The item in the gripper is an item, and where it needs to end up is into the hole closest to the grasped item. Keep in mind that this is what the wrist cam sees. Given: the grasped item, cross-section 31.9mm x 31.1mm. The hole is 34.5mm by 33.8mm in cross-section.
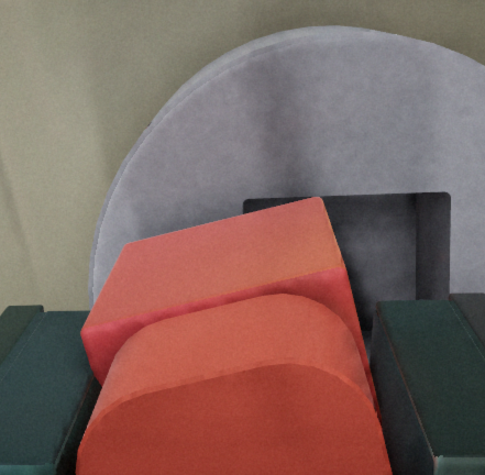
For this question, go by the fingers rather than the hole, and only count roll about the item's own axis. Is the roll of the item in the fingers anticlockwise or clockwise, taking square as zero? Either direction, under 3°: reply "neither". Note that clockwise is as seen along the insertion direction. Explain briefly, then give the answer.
Across its leading end, its midline runs from (149,340) to (345,293)
Square in the fingers, that would run from (146,318) to (347,315)
So it's rolled about 13° anticlockwise
Final answer: Anticlockwise
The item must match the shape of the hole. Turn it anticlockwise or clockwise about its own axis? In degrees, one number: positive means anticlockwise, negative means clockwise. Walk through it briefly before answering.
Across its leading end, its midline runs from (149,340) to (345,293)
Matched to the hole, that would run from (146,320) to (347,313)
So it's rolled about 12° anticlockwise
Final answer: -12
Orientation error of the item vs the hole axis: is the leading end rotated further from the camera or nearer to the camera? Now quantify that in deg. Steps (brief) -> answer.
Leading end at (246,316)
30 mm back along its center line: (245,395)
If it were straight, that would be at (247,394)
The difference has a component of 0.3 px further from the camera
At about 7.53 px/mm, that's 0.3 / 7.53 = 0.0 mm
Its tail end leans asin(0.0 / 30) = 0° that way
Final answer: 0°
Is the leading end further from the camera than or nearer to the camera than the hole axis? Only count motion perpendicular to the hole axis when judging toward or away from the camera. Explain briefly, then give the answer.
Leading end at (246,316), hole at (347,297)
Gap along the axis ≈ 11.1 mm
Pushed straight in, it lands at (246,295)
Its miss has a component of 19.7 px nearer to the camera
Scale that way ≈ 5.75 px/mm
Offset = 19.7 / 5.75 = 3.4 mm
Final answer: Nearer
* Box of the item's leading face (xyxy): [121, 194, 367, 431]
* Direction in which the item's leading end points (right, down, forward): [0.01, -0.24, 0.97]
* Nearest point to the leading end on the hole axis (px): (355,318)
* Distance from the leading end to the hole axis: 16.8 mm
